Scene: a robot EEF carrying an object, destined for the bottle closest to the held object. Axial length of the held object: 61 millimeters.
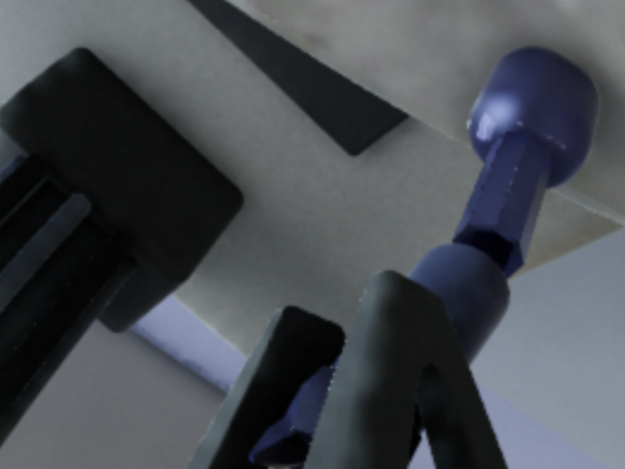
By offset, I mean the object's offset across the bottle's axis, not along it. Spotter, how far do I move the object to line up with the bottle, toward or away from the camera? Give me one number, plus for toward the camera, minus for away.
+2 mm

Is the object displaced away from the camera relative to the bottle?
Yes

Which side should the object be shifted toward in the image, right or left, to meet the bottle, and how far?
Right, 2 mm

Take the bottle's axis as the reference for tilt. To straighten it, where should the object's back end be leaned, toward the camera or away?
It should be leaned away from the camera.

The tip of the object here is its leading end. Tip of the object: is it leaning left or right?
Right.

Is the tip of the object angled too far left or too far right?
Too far right

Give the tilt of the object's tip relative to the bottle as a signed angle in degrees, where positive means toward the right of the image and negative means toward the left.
+9°
